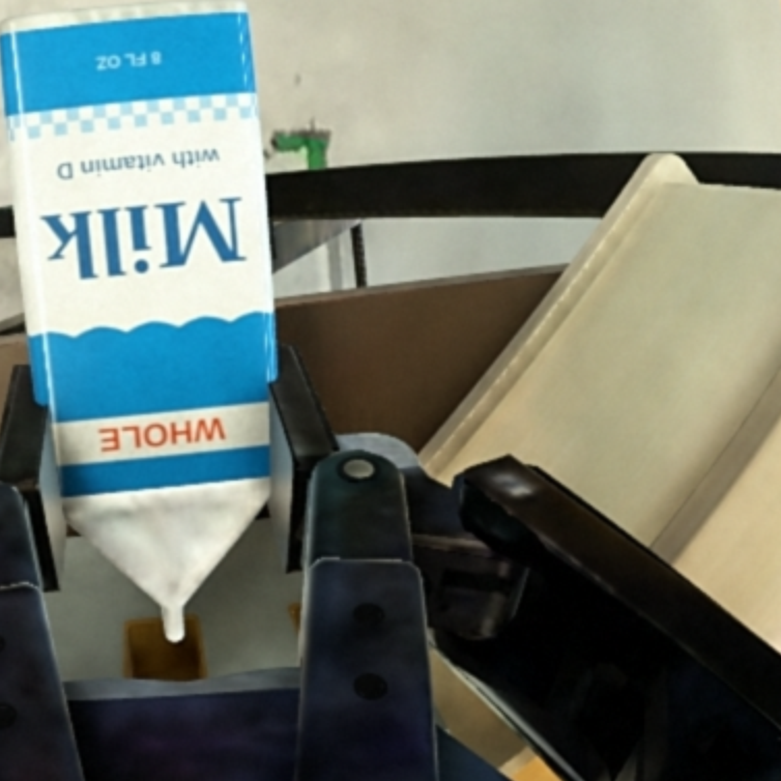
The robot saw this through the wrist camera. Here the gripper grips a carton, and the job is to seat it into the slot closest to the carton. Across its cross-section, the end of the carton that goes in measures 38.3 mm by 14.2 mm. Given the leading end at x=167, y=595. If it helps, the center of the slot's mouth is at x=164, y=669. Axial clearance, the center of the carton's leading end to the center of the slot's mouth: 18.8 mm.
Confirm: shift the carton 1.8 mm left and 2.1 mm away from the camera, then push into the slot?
Yes. It's already straight, so go ahead.
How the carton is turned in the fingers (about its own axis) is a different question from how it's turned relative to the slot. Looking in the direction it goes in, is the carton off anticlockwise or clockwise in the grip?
anticlockwise
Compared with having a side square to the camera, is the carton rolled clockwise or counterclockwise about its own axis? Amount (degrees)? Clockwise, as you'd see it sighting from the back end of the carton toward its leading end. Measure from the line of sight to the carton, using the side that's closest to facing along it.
2.3° counterclockwise
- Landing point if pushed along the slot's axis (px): x=174, y=674
